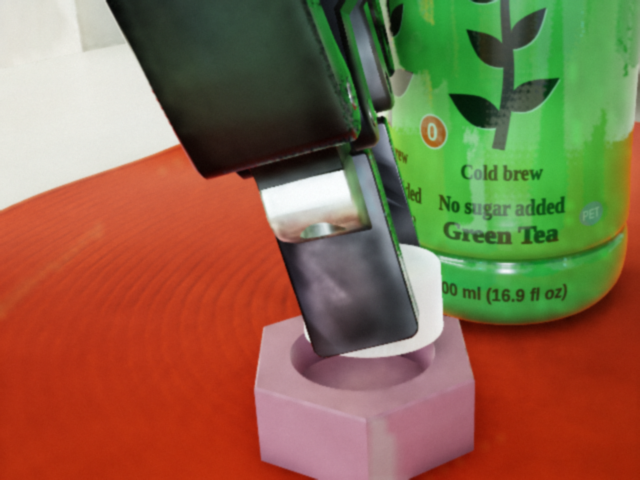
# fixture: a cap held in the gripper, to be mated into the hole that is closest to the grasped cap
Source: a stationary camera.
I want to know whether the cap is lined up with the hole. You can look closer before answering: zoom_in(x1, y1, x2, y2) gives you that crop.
zoom_in(200, 140, 540, 480)
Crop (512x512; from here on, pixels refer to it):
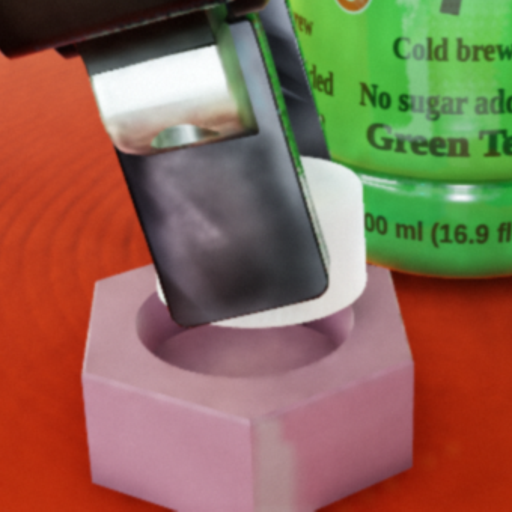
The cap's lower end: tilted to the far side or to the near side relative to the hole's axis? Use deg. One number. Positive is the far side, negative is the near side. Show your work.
Lower end at [261, 288]
10 mm back along its center line: [258, 223]
If it were straight, that would be at [259, 227]
The difference has a component of 4.0 px to the far side
At about 3.13 px/mm, that's 4.0 / 3.13 = 1.3 mm
Its top leans asin(1.3 / 10) = 7° that way, so its lower end points to the near side
Answer: -7
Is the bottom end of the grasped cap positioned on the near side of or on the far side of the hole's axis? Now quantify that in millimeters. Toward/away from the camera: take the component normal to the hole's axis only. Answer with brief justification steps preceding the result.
Lower end at [261, 288], hole at [244, 317]
Gap along the axis ≈ 4.3 mm
Pushed straight in, it lands at [262, 313]
Its miss has a component of 2.8 px to the far side
Scale that way ≈ 3.47 px/mm
Offset = 2.8 / 3.47 = 0.8 mm
Answer: Far side, 0.8 mm
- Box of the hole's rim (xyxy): [135, 265, 354, 377]
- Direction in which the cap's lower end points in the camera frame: [0.07, 0.96, 0.28]
